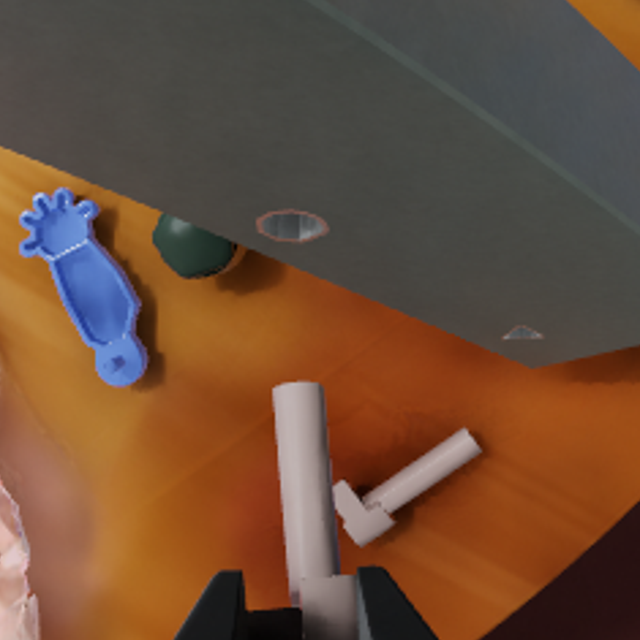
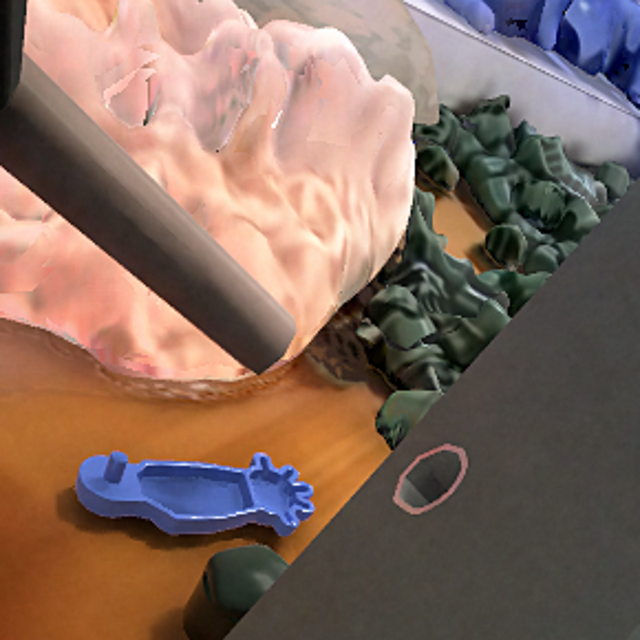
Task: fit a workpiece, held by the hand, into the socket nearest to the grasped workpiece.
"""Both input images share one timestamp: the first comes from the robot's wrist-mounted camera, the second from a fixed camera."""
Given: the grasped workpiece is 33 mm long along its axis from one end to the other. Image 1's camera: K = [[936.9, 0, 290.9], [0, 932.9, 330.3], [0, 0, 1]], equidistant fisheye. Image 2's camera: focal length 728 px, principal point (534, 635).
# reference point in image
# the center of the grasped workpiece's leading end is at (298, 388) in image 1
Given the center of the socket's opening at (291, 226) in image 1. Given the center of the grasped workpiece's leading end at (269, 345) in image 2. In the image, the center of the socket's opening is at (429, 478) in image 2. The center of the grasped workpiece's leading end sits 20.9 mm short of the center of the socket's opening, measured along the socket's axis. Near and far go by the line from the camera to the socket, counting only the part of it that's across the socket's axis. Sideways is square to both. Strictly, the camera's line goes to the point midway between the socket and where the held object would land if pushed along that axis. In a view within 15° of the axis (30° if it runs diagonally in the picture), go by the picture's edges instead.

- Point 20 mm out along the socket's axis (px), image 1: (283, 375)
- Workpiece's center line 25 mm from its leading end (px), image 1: (315, 591)
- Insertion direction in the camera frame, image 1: [0.05, -0.94, 0.33]
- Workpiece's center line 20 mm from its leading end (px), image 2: (34, 132)
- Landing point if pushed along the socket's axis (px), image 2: (410, 497)
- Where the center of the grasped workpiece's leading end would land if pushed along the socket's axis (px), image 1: (305, 234)
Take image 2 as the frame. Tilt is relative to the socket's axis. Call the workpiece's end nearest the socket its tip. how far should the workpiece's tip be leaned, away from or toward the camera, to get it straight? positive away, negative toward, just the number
-6°
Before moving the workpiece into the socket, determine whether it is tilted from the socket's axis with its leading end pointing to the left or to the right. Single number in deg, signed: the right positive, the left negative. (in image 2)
+5
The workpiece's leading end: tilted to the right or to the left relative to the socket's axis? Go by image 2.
Right
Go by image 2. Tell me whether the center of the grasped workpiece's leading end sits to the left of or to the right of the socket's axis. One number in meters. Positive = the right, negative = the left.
-0.0029
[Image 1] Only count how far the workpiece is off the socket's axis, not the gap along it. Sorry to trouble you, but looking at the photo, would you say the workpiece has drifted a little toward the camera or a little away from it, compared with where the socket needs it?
away
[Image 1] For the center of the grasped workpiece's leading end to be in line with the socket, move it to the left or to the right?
Left
